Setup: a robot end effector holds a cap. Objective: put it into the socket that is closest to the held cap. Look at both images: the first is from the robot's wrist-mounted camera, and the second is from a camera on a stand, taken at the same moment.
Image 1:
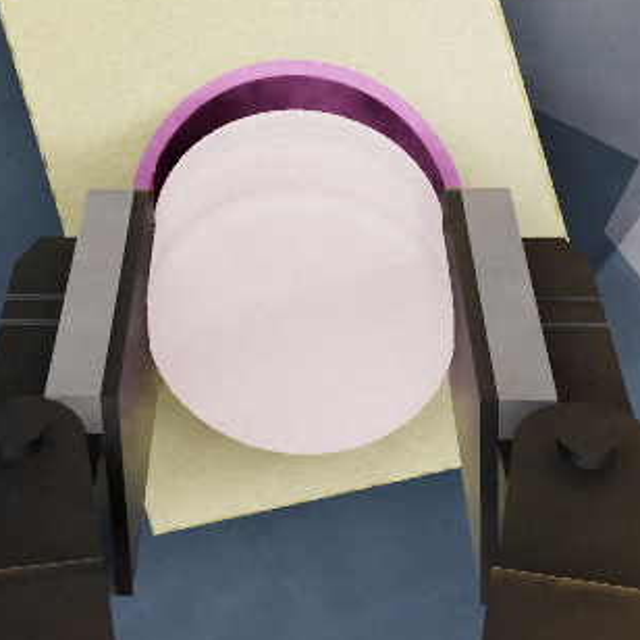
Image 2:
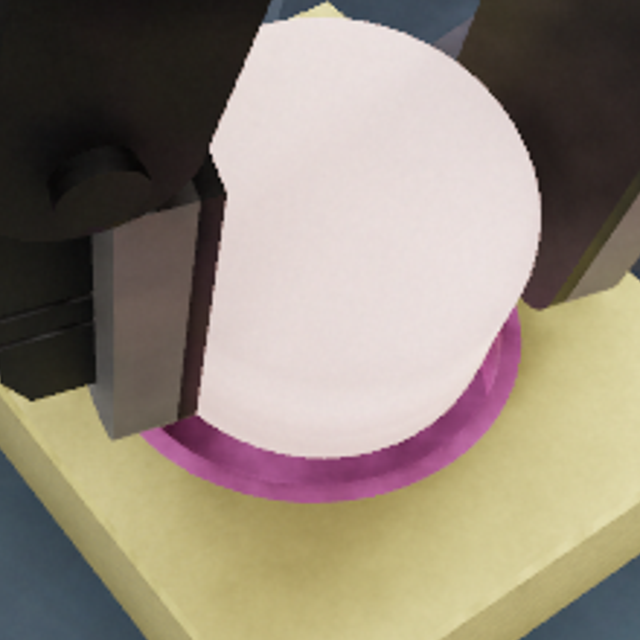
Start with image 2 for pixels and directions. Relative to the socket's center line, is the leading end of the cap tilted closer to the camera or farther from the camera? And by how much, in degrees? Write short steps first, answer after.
Leading end at (313, 285)
10 mm back along its center line: (330, 229)
If it were straight, that would be at (316, 203)
The difference has a component of 22.1 px closer to the camera
At about 9.06 px/mm, that's 22.1 / 9.06 = 2.4 mm
Its tail end leans asin(2.4 / 10) = 14° that way, so its leading end points farther from the camera
=> farther, 14°
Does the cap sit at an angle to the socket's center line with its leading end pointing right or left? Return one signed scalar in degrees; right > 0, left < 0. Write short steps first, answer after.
Leading end at (313, 285)
10 mm back along its center line: (330, 229)
If it were straight, that would be at (316, 203)
The difference has a component of 15.0 px right
At about 12.37 px/mm, that's 15.0 / 12.37 = 1.2 mm
Its tail end leans asin(1.2 / 10) = 7° that way, so its leading end points left
=> -7
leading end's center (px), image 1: (298, 237)
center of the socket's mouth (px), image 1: (296, 225)
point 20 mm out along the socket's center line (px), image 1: (293, 286)
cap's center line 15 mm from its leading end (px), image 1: (299, 320)
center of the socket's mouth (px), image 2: (310, 324)
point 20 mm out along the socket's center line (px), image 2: (316, 159)
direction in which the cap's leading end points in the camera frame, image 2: [-0.17, 0.32, 0.93]
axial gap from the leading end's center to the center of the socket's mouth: 4.8 mm
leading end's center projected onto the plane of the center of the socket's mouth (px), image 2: (311, 321)
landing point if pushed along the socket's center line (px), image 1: (298, 223)
